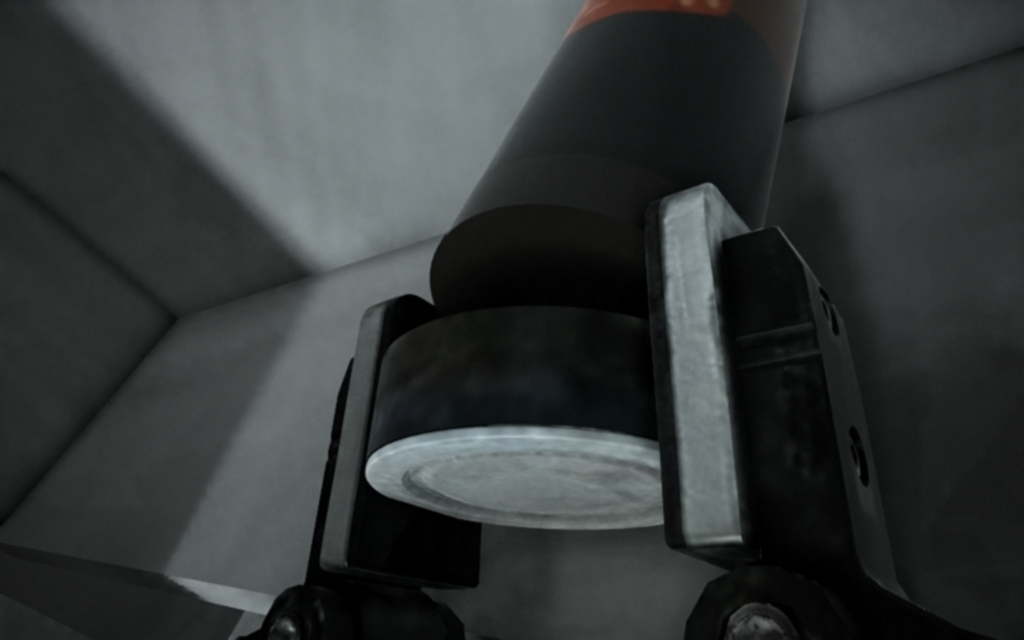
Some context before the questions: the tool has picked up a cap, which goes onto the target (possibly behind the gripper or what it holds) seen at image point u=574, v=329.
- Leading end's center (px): x=549, y=386
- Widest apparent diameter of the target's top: 320 px
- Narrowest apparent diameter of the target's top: 197 px
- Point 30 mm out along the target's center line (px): x=488, y=548
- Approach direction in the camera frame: [0.34, -0.73, 0.59]
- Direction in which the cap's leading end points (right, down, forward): [0.06, -0.89, 0.46]
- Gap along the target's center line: 9 mm
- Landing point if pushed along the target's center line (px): x=570, y=332
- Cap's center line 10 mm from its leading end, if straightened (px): x=521, y=456
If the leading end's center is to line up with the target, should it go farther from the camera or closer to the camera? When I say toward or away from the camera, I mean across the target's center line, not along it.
Closer
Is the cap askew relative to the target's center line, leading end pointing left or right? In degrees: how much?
18° left
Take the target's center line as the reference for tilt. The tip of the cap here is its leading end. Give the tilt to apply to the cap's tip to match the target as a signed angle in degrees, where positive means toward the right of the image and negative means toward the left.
+18°
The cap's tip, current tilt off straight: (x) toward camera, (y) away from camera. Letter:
x
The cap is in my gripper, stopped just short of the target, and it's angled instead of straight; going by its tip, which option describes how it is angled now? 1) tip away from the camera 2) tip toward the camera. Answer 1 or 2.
2
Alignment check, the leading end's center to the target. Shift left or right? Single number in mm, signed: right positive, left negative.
0
